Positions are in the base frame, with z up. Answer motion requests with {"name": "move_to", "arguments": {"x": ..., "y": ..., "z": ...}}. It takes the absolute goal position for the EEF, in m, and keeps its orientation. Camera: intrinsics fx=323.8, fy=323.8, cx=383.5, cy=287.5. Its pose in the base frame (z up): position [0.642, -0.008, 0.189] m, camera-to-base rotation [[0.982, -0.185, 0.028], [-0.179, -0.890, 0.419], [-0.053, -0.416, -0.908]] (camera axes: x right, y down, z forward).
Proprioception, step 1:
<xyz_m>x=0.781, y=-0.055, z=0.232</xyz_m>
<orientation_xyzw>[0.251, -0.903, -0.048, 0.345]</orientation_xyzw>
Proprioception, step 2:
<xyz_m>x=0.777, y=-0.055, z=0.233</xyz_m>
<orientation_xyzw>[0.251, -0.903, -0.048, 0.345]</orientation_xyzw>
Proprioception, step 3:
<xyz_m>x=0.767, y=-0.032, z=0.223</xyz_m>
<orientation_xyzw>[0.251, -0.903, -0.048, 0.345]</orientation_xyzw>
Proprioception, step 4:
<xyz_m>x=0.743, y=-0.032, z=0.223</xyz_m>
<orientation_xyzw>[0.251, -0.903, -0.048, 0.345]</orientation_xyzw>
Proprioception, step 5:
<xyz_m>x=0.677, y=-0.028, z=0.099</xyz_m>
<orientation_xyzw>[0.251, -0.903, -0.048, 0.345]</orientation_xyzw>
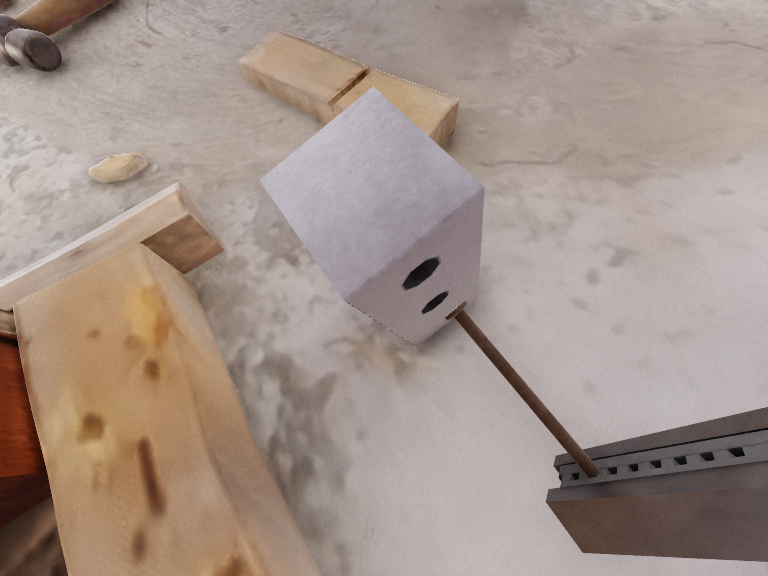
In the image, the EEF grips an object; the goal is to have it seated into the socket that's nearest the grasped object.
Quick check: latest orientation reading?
[0.251, -0.903, -0.048, 0.345]
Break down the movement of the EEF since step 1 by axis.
x=-0.104, y=0.027, z=-0.133
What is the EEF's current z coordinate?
0.099
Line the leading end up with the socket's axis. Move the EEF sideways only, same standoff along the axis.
{"name": "move_to", "arguments": {"x": 0.676, "y": -0.028, "z": 0.099}}
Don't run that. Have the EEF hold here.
{"name": "move_to", "arguments": {"x": 0.677, "y": -0.028, "z": 0.099}}
